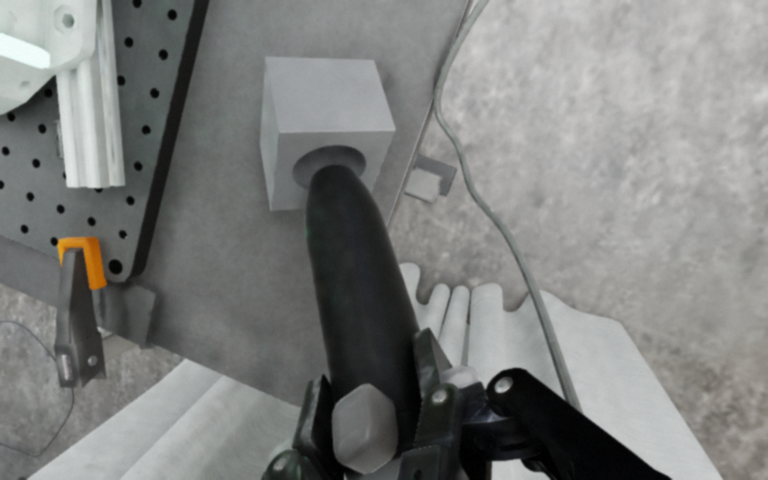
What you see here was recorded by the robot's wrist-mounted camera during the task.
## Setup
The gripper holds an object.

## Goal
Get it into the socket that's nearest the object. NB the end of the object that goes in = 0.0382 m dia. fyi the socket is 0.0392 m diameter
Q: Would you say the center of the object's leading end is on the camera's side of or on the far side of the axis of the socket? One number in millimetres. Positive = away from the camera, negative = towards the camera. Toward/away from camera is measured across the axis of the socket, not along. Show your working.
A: Leading end at [333, 181], socket at [329, 169]
Gap along the axis ≈ 3.6 mm
Pushed straight in, it lands at [331, 175]
Its miss has a component of 6.3 px away from the camera
Scale that way ≈ 1.11 px/mm
Offset = 6.3 / 1.11 = 5.7 mm
Answer: 5.7
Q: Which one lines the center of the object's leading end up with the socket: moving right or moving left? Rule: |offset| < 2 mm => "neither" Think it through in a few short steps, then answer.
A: Leading end at [333, 181], socket at [329, 169]
Gap along the axis ≈ 3.6 mm
Pushed straight in, it lands at [331, 175]
Its miss has a component of 0.8 px right
Scale that way ≈ 1.91 px/mm
Offset = 0.8 / 1.91 = 0.4 mm
Answer: neither
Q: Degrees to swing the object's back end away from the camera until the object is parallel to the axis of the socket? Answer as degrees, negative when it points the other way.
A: 14
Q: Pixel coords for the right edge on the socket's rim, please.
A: [366, 161]
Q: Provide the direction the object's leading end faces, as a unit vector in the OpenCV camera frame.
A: [-0.22, -0.73, 0.64]
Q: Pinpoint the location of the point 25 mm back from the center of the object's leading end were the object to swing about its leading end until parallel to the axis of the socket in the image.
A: [342, 221]
